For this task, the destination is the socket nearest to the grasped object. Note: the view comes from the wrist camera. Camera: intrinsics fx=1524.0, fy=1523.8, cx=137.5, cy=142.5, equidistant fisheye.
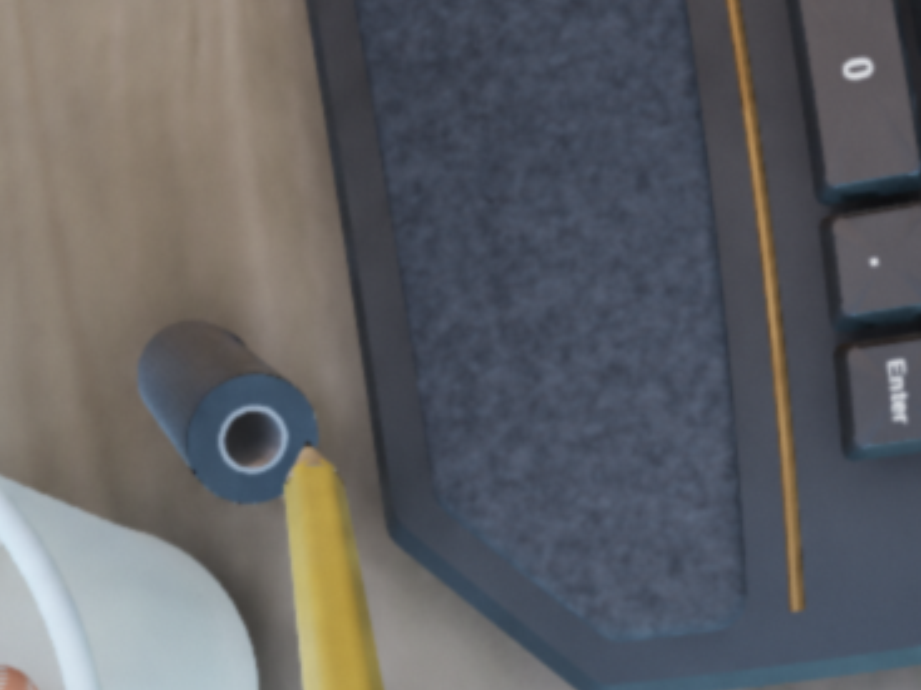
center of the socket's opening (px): (253, 439)
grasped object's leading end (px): (307, 442)
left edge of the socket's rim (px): (223, 440)
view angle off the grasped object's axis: 21°
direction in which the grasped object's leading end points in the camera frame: [0.05, -0.16, 0.99]
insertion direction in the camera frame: [-0.13, -0.03, 0.99]
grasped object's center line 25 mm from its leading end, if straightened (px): (358, 488)
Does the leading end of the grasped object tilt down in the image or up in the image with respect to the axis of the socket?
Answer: up
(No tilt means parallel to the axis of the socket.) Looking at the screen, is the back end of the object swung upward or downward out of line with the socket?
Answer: downward
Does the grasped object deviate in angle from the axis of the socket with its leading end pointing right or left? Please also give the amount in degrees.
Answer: 11° right
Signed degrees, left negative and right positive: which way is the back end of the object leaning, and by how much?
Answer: -11°
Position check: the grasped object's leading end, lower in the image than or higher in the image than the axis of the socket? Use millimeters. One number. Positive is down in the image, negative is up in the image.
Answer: -1.1
